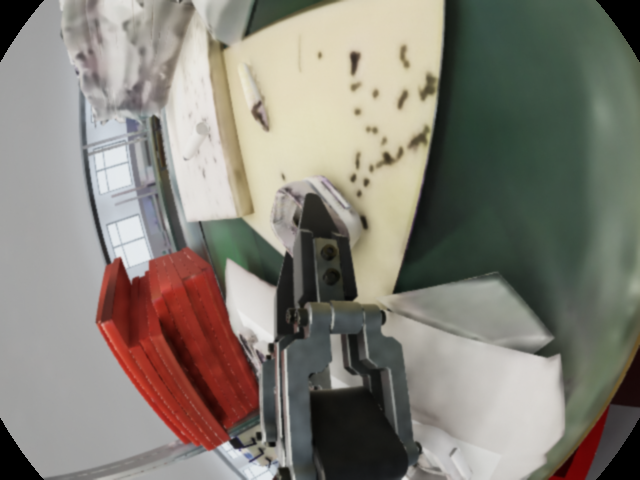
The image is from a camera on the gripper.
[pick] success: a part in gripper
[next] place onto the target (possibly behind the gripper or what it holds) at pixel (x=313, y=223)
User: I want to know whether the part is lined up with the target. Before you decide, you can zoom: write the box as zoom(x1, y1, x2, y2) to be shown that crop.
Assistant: zoom(230, 170, 390, 330)
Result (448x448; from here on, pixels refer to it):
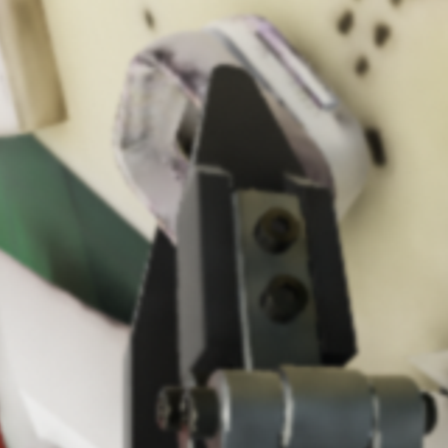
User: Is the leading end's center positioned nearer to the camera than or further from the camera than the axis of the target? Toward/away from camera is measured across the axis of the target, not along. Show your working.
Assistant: Leading end at [231, 158], target at [234, 148]
Gap along the axis ≈ 4.8 mm
Pushed straight on, it lands at [249, 152]
Its miss has a component of 12.8 px nearer to the camera
Scale that way ≈ 2.74 px/mm
Offset = 12.8 / 2.74 = 4.7 mm
Answer: Nearer
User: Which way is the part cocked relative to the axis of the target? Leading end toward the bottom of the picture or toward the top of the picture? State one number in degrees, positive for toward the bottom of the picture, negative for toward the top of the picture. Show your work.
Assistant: Leading end at [231, 158]
10 mm back along its center line: [194, 177]
If it were straight, that would be at [191, 172]
The difference has a component of 6.0 px toward the bottom of the picture
At about 5.1 px/mm, that's 6.0 / 5.1 = 1.2 mm
Its tail end leans asin(1.2 / 10) = 7° that way, so its leading end points toward the top of the picture
Answer: -7
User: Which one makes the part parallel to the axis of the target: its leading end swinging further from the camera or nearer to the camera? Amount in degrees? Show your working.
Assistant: If it were straight, the part would be seen about 56° from end-on
It's seen about 55° from end-on
Its tail end leans 56 - 55 = 1° nearer to the camera, so its leading end points further from the camera
Answer: Nearer, 1°
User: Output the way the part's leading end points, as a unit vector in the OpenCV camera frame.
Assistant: [0.71, -0.41, 0.58]
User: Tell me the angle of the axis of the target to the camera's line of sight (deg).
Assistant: 55°
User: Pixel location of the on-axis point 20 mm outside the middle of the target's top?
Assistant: [156, 175]
